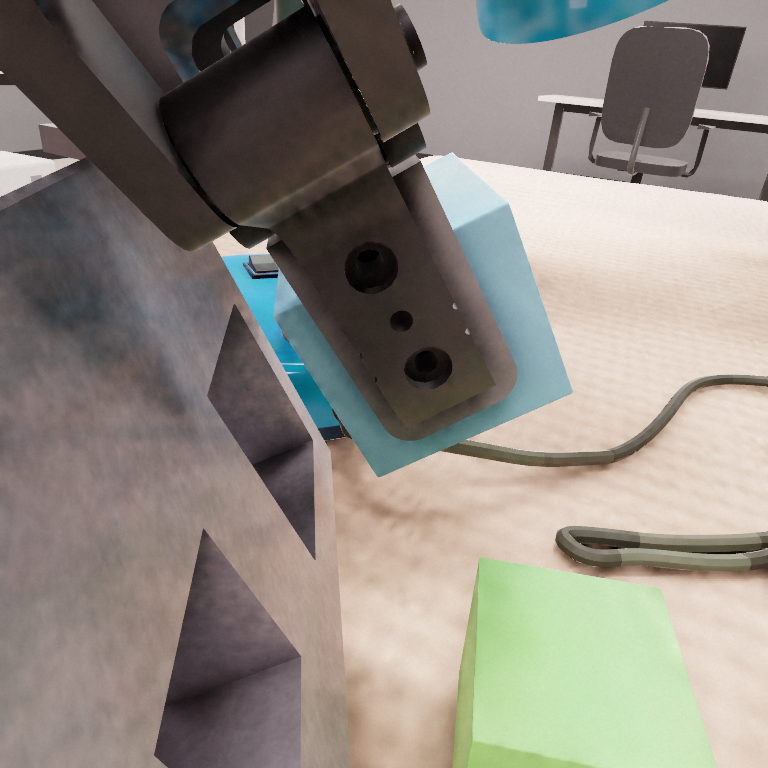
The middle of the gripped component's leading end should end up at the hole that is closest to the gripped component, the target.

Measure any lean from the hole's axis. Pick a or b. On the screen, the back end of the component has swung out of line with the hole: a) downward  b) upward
b
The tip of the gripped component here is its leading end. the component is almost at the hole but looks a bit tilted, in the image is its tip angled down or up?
its tip is angled down.
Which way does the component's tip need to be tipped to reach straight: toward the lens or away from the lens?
Toward the lens, by 3°.
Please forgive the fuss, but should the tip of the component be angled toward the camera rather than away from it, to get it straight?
Yes
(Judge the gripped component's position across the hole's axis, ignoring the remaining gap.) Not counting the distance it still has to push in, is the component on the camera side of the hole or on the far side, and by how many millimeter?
On the camera side, 1.4 mm.
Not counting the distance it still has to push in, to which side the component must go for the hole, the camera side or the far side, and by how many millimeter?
To the far side, 1.4 mm.
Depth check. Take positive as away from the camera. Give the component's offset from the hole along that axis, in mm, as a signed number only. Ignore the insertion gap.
-1.4
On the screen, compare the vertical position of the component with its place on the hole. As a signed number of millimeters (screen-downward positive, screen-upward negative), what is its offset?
-8.1 mm
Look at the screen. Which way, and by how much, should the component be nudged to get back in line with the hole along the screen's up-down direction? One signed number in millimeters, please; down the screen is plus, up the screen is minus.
+8.1 mm
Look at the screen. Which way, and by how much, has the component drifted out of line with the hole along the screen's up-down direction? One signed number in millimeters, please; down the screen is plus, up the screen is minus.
-8.1 mm
